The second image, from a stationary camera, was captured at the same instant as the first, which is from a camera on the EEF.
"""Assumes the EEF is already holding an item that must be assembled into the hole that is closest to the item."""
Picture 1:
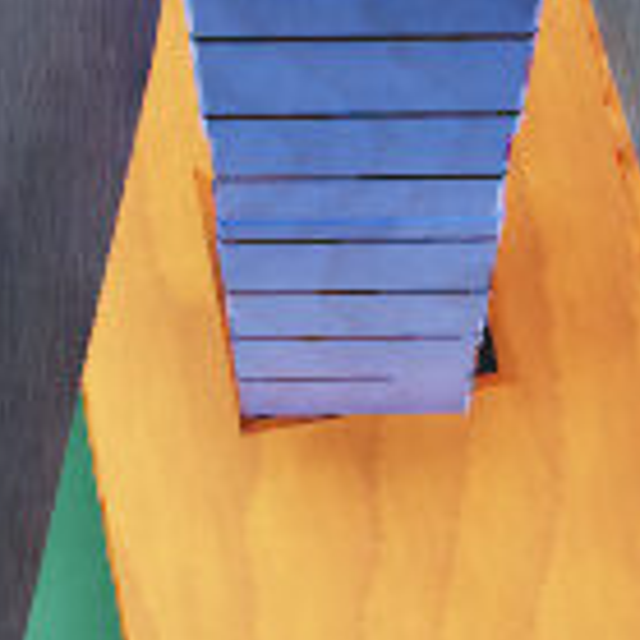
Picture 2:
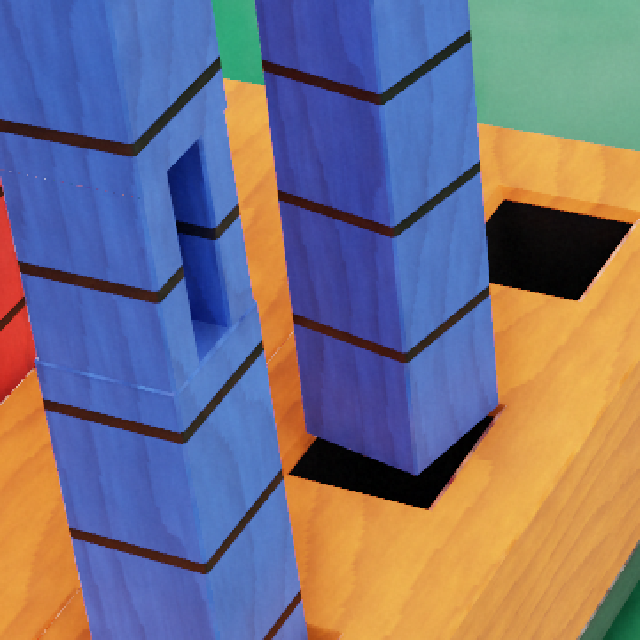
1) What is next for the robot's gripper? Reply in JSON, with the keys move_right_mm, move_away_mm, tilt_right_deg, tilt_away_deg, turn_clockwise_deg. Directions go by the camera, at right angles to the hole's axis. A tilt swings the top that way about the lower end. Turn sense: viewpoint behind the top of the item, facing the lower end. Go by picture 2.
{"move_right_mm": -1.4, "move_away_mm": -1.6, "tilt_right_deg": -1, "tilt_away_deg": -2, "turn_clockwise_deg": -10}
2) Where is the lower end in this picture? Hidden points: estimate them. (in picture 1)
(354, 301)
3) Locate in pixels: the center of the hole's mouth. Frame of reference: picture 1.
(354, 271)
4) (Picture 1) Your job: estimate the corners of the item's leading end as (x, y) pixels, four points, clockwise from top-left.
(241, 191), (464, 189), (468, 413), (241, 416)
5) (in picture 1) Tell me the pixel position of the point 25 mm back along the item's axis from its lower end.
(355, 223)
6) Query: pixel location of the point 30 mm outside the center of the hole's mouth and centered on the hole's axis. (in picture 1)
(350, 151)
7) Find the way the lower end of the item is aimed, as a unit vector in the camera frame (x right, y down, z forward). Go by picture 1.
[-0.01, 0.35, 0.94]
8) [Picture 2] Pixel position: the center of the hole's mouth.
(390, 437)
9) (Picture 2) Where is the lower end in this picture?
(402, 419)
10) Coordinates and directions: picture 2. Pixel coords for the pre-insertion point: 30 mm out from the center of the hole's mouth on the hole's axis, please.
(359, 186)
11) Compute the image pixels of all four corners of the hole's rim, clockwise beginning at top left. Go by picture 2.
(354, 373), (500, 407), (429, 506), (279, 469)
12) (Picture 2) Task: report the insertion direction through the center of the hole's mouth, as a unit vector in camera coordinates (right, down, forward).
[0.15, 0.83, 0.54]
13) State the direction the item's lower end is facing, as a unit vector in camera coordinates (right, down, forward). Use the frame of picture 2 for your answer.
[0.13, 0.85, 0.51]
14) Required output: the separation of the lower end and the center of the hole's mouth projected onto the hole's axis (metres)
0.0009
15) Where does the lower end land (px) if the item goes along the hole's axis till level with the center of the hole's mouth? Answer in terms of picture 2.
(403, 426)
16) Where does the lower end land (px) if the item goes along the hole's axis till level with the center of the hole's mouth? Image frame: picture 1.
(354, 304)
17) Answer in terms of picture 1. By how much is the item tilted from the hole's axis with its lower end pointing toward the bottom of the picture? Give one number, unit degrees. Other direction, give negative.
-2
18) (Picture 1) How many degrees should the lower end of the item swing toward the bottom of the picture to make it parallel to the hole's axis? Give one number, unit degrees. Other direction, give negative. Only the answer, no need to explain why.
2
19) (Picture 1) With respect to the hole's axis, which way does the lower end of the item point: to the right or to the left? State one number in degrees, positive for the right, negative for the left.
-1
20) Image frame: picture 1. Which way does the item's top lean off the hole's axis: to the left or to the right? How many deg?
1° right
